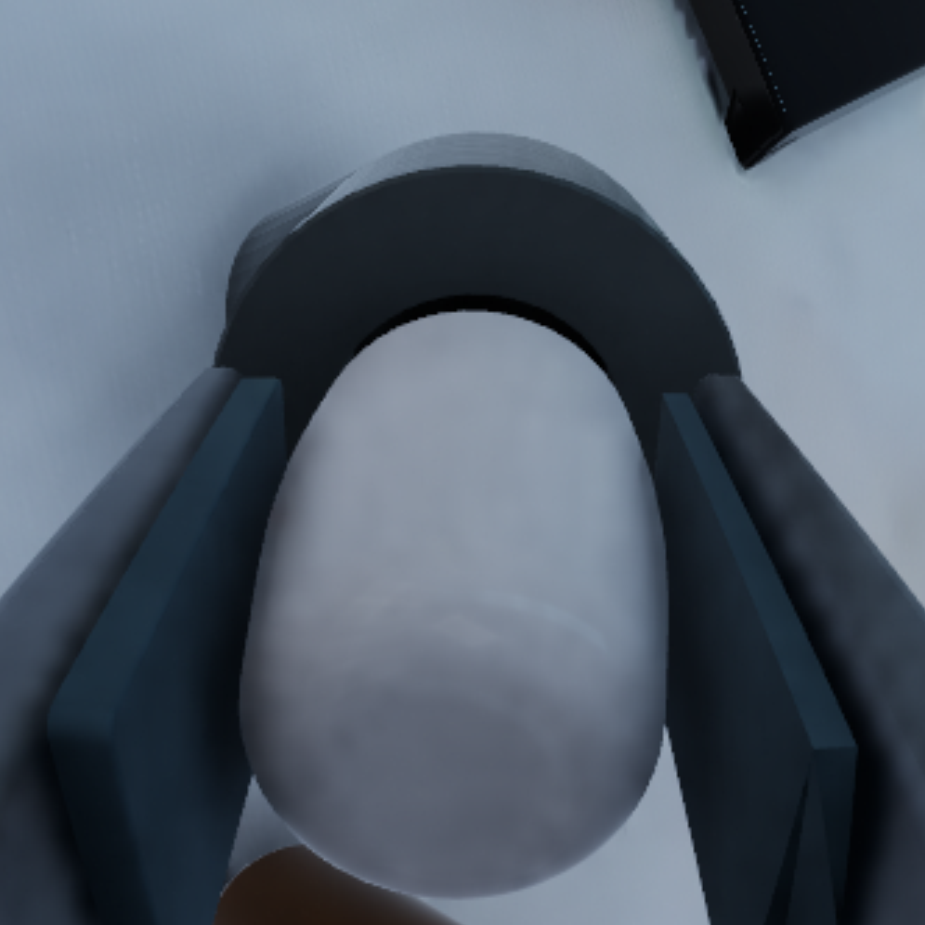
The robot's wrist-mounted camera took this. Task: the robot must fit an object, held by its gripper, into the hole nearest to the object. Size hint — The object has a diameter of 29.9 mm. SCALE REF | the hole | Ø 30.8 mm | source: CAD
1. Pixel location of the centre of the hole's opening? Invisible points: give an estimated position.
(475, 442)
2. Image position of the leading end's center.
(473, 469)
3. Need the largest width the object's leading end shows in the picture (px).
325
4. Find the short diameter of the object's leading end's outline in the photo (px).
301
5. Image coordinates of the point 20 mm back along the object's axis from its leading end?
(464, 572)
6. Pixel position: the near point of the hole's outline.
(483, 294)
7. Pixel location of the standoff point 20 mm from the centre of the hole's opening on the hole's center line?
(470, 531)
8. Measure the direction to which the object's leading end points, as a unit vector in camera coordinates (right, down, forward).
[0.05, -0.37, 0.93]
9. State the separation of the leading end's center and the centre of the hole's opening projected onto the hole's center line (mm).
12
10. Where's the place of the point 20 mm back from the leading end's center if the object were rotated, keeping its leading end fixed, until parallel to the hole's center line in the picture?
(467, 579)
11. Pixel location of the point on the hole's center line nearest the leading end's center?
(472, 491)
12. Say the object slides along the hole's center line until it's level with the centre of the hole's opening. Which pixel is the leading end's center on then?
(475, 422)
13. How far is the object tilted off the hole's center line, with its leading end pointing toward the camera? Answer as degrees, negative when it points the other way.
-2
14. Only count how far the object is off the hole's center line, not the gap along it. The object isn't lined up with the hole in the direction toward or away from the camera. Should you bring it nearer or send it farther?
Farther
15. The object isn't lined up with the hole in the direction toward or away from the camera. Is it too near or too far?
Too near
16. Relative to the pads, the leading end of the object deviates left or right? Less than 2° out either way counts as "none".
none
